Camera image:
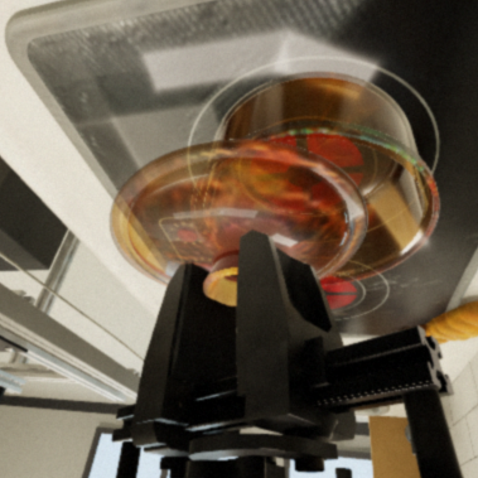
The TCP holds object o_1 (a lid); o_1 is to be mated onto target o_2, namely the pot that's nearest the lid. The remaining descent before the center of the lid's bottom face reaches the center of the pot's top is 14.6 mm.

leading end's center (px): (238, 237)
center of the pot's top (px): (307, 224)
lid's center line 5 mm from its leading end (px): (239, 249)
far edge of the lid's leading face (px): (242, 293)
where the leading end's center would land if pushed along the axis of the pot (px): (243, 204)
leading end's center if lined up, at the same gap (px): (306, 257)

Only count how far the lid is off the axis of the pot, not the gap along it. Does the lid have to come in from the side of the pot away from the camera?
No

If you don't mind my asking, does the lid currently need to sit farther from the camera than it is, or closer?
farther

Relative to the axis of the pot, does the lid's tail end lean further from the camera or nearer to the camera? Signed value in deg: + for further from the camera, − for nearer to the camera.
0.6

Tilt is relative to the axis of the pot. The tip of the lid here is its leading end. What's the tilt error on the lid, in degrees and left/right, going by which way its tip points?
7.3° left

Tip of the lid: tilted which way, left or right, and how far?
7.3° to the left
